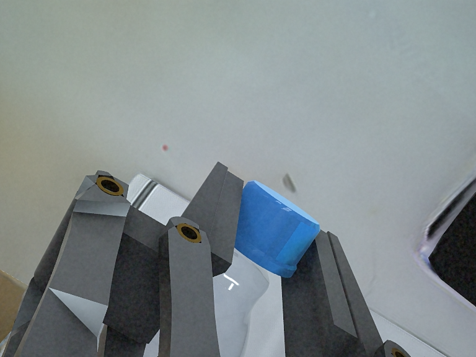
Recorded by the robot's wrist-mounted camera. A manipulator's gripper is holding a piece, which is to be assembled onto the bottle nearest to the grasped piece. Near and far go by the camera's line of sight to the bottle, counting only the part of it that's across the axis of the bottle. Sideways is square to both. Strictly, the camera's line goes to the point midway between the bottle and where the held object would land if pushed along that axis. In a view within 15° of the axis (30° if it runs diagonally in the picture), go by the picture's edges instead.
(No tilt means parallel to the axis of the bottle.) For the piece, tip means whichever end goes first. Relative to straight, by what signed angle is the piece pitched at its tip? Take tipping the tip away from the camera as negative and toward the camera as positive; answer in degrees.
+22°
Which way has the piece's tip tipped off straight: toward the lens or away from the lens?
Toward the lens, by 22°.
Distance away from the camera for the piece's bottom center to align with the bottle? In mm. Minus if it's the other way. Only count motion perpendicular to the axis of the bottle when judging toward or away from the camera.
-5.0
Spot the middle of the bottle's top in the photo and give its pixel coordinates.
(238, 266)
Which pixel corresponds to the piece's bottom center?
(254, 249)
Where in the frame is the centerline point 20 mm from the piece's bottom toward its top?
(284, 203)
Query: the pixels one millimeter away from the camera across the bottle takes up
1.7
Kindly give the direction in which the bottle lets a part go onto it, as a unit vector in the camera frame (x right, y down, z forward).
[-0.50, 0.73, 0.46]
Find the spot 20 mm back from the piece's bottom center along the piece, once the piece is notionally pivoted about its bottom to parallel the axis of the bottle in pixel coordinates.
(284, 210)
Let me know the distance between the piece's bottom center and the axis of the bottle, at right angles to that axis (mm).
5.0 mm
